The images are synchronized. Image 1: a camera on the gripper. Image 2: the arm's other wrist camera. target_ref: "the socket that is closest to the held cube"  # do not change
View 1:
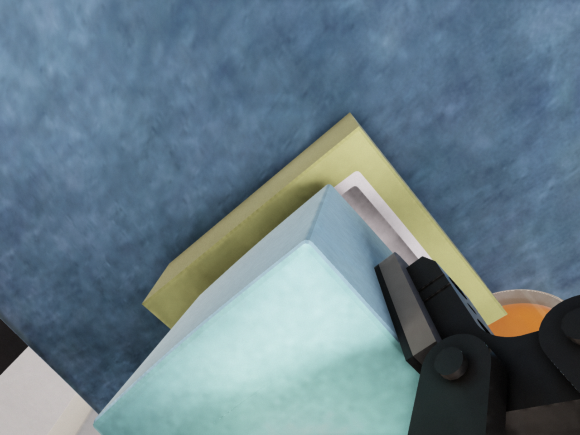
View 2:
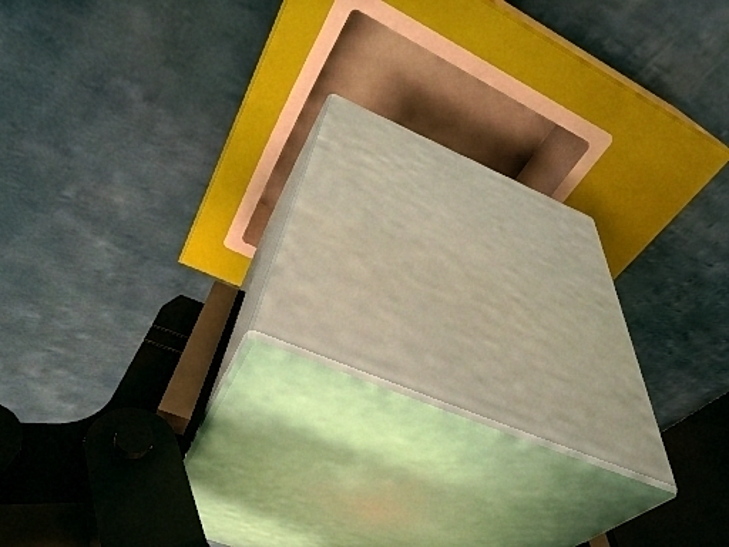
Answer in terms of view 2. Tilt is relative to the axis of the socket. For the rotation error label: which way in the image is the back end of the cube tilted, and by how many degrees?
Left, 6°
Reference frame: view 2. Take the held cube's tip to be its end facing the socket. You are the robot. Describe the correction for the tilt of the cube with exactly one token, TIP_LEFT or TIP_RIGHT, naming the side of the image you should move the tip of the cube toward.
TIP_LEFT
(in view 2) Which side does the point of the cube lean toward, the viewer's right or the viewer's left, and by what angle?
The viewer's right, 6°
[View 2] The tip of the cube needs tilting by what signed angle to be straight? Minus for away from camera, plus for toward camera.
-7°
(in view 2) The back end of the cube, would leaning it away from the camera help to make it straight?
No
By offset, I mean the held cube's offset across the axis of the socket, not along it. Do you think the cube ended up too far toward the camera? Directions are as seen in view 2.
No
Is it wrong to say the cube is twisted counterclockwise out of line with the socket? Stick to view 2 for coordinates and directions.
No
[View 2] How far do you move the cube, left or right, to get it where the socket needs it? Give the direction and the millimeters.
3 mm right
